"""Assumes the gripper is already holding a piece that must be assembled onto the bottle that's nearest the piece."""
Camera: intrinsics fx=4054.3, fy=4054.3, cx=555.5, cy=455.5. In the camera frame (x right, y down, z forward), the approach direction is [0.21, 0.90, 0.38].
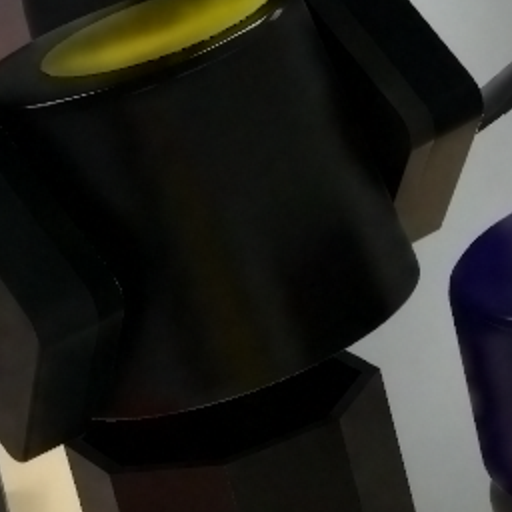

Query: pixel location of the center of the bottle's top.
[221, 405]
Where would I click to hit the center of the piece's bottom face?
[236, 332]
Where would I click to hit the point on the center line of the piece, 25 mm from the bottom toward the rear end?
[133, 52]
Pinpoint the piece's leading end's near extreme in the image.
[252, 393]
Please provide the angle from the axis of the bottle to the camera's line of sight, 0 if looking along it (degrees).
70°
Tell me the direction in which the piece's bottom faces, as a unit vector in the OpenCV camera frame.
[0.30, 0.88, 0.36]
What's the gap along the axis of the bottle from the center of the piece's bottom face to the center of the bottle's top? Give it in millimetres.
4.7 mm
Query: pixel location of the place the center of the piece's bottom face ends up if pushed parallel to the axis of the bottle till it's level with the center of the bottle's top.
[250, 384]
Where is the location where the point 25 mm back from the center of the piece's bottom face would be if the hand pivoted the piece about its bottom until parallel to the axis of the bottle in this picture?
[161, 45]
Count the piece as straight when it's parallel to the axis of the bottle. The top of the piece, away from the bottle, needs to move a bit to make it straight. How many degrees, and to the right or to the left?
5° to the right
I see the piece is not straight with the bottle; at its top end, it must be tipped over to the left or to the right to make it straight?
It must be tipped to the right.
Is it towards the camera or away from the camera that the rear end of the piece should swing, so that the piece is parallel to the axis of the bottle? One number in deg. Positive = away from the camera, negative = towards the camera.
-1
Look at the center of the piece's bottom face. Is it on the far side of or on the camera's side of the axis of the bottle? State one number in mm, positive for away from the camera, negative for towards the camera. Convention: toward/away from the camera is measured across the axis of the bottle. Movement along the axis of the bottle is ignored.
3.1
